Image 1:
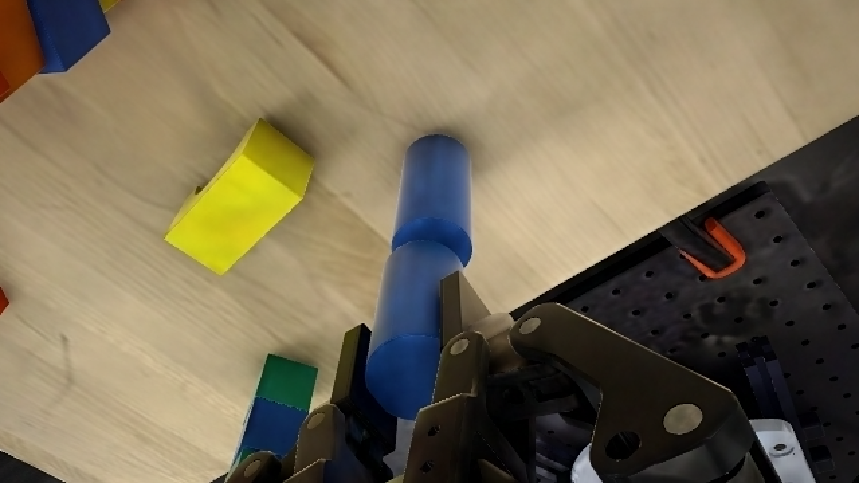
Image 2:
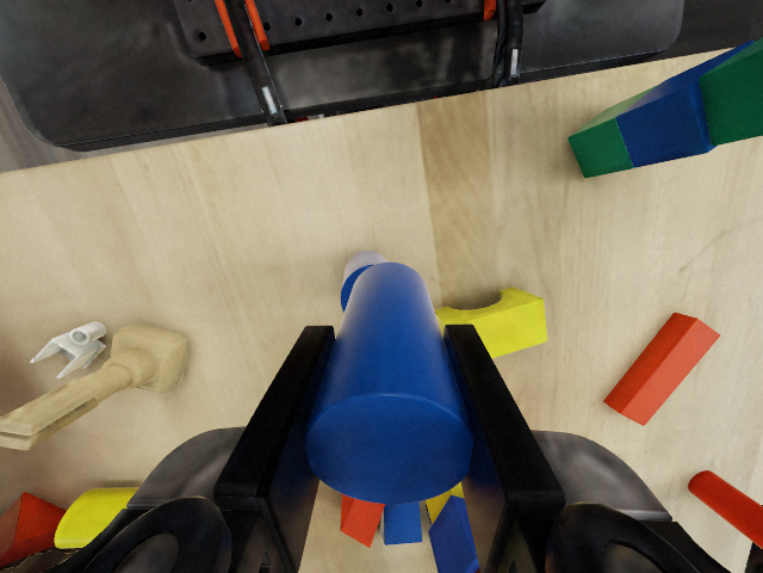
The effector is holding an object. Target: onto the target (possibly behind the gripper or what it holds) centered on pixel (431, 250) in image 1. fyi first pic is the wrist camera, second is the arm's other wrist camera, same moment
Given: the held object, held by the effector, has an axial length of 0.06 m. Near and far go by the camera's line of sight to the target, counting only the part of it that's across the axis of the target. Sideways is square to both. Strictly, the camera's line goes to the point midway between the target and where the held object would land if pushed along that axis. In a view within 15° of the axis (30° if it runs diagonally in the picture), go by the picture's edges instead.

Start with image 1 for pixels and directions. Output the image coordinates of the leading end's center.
(423, 277)

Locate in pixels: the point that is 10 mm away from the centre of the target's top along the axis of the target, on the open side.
(430, 268)

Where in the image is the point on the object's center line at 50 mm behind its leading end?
(419, 359)

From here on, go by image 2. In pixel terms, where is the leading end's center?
(389, 297)

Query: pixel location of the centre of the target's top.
(375, 299)

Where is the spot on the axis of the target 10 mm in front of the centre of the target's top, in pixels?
(377, 306)

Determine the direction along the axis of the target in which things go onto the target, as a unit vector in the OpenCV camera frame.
[-0.11, -0.24, 0.97]

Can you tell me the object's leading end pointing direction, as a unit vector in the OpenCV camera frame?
[0.03, -0.41, 0.91]

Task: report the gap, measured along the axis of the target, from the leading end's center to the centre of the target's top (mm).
8.9 mm

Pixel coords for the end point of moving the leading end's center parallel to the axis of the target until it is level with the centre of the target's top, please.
(386, 291)

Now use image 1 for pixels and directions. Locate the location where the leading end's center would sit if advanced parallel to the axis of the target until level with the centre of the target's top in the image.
(424, 261)

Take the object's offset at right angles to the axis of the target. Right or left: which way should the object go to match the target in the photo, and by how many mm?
Right, 2.2 mm

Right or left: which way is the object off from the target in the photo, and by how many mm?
Left, 2.2 mm

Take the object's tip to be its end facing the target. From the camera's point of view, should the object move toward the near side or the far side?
Toward the near side.

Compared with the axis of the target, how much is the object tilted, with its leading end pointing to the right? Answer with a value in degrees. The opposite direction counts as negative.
-1

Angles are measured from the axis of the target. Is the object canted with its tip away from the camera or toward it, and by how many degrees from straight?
Tip away from the camera, 14°

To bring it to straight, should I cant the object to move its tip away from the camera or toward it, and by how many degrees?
Tip toward the camera, 14°
